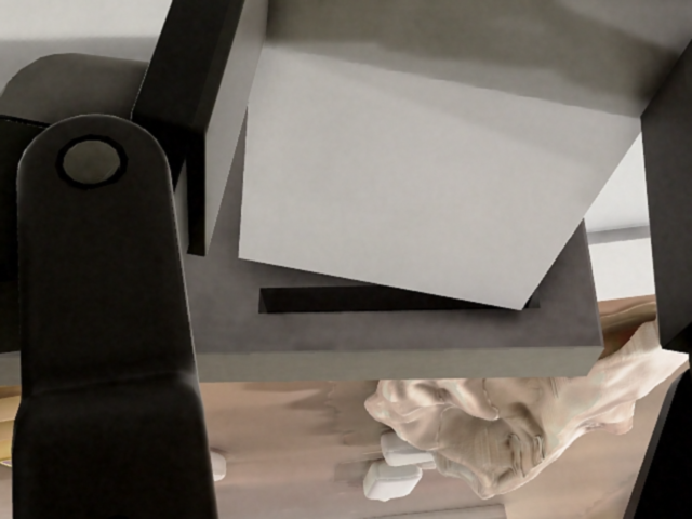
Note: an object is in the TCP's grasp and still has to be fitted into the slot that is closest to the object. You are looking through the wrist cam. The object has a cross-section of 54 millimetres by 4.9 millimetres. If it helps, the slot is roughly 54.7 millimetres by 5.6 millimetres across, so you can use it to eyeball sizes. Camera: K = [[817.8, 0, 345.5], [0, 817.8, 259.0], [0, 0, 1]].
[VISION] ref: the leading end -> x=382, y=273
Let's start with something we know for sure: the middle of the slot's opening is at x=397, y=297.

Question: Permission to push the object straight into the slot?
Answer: No. Tilt the object's tail end 10° to the left and 5° toward the viewer, pivoting on its leading end. Roll it 8° anticlockwise, as seen from its tail end. Move the object 0.31 cm to the right and 0.14 cm toward the viewer. Then slide it straight in.
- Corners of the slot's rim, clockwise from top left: x=259, y=287, x=537, y=282, x=540, y=308, x=258, y=313
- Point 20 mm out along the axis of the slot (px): x=399, y=249
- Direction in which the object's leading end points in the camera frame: [-0.14, 0.53, 0.84]
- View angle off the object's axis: 33°
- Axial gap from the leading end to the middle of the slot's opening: 0.76 cm
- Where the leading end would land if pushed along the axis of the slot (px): x=382, y=291
